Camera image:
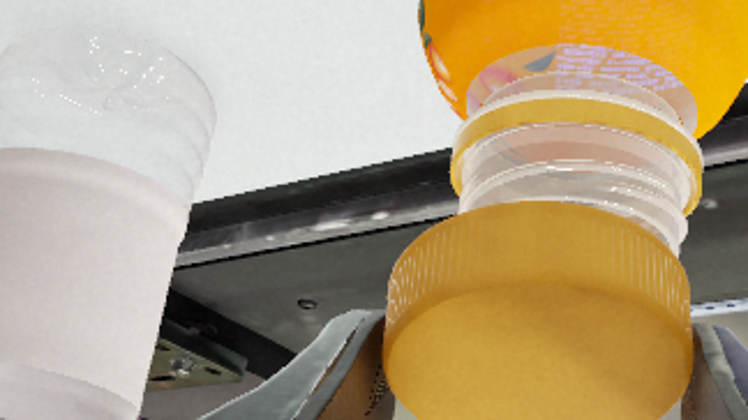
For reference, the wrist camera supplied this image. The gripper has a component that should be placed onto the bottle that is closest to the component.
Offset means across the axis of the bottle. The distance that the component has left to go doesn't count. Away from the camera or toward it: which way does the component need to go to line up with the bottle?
away
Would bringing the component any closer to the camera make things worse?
Yes
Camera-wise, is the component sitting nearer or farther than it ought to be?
nearer
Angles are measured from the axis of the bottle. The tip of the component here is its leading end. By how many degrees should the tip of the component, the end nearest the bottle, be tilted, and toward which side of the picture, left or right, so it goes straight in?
4° to the right
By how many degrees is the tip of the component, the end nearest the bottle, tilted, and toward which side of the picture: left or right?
4° to the left
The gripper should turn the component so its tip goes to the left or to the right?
So the tip goes to the right.
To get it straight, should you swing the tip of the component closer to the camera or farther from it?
closer
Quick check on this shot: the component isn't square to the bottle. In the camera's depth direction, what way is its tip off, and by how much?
Away from the camera, 15°
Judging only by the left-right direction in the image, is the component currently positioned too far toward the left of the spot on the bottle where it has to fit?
Yes
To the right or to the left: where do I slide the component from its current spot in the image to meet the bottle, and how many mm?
To the right, 3.7 mm
